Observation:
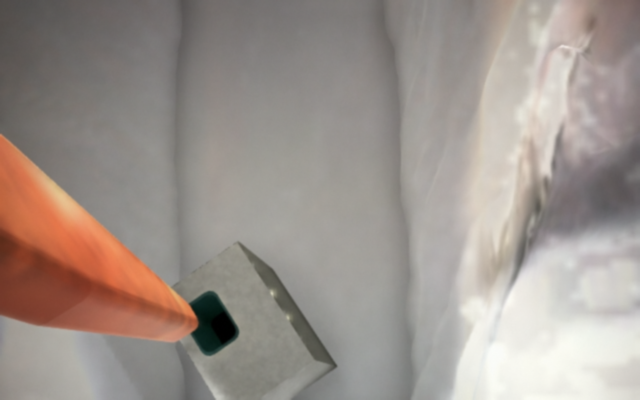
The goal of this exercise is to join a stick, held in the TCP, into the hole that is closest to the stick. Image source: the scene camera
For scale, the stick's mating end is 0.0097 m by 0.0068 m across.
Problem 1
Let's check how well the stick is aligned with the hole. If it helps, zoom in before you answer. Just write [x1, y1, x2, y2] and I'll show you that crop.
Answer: [80, 180, 300, 400]
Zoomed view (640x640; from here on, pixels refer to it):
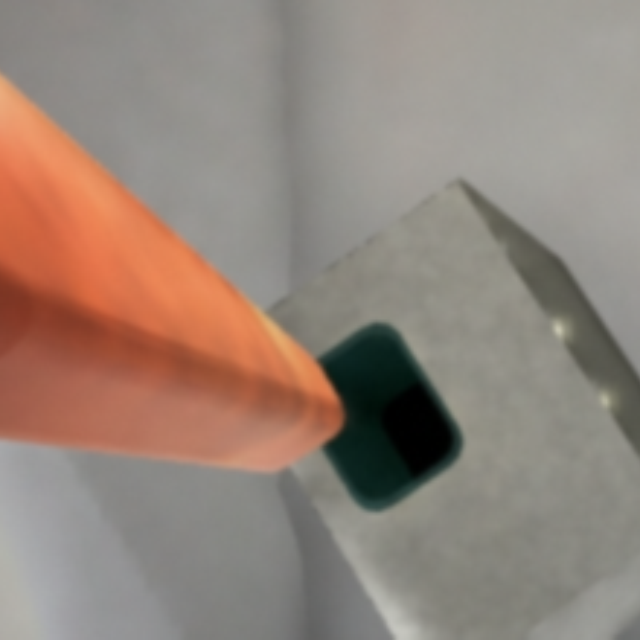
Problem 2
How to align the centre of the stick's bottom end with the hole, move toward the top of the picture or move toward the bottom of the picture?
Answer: Up
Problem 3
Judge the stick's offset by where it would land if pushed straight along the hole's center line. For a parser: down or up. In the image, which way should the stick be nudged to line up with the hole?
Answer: up
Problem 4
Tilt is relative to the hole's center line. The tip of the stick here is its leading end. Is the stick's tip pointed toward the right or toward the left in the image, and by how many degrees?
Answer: Toward the left, 6°
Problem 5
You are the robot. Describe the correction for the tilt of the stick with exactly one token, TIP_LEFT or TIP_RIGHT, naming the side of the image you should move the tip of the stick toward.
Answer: TIP_RIGHT
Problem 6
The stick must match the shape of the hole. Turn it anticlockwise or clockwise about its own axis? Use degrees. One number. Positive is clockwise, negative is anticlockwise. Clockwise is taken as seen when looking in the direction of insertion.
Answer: -2
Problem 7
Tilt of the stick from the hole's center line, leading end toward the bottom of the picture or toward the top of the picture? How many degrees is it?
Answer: 1° down
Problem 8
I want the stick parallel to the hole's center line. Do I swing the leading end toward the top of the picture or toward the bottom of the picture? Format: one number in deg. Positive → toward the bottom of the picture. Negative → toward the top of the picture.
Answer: -1
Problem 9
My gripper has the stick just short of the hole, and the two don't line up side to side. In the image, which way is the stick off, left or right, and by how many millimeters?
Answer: Right, 2 mm
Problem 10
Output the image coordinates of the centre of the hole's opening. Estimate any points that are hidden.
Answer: (376, 416)
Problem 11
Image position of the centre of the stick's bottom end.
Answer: (290, 415)
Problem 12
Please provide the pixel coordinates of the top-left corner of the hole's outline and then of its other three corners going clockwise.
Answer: (292, 387), (384, 323), (462, 446), (369, 511)
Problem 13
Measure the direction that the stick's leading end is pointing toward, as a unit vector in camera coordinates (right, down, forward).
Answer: [0.01, 0.25, 0.97]
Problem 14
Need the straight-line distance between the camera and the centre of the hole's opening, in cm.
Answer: 19.2 cm
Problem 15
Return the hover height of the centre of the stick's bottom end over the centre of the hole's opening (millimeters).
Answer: 32
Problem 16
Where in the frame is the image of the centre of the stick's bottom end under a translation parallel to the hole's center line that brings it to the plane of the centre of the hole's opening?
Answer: (406, 447)
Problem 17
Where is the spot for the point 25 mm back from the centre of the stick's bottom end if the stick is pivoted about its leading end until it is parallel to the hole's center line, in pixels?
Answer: (161, 379)
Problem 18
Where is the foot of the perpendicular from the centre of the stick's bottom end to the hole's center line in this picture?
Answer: (255, 378)
